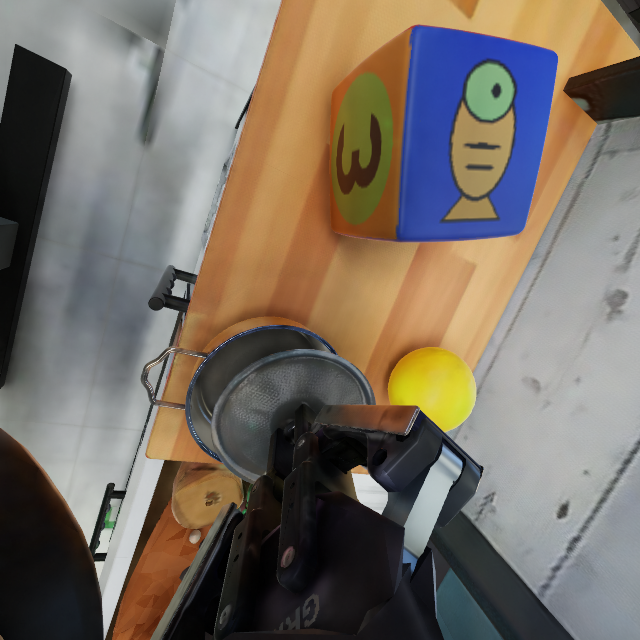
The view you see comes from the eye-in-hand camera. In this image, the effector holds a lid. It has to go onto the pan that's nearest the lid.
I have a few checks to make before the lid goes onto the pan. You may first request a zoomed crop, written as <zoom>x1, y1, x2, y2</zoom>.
<zoom>40, 230, 400, 590</zoom>
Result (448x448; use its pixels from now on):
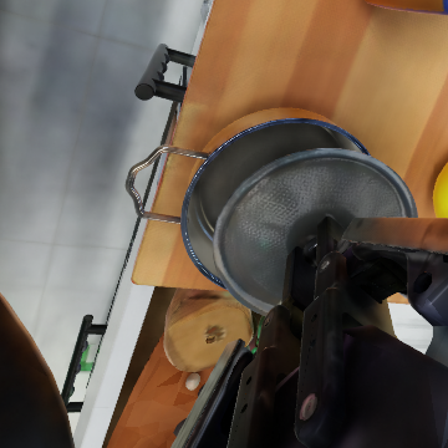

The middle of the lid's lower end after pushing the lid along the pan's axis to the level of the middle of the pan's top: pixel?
(313, 226)

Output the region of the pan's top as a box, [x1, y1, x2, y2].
[179, 118, 381, 298]

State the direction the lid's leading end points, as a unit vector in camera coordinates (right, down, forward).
[-0.21, -0.34, 0.92]

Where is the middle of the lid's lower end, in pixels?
(320, 239)

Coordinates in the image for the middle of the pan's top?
(289, 213)

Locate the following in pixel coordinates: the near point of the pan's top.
(250, 127)

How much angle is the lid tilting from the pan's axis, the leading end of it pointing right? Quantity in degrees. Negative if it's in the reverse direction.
8.0

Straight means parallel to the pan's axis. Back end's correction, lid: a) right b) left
a

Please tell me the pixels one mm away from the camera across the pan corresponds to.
1.7

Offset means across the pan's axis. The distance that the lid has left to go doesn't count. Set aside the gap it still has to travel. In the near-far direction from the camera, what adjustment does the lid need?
Move it nearer the camera.

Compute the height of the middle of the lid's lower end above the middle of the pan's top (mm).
11.5 mm

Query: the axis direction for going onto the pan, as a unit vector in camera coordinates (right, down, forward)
[-0.34, -0.31, 0.89]
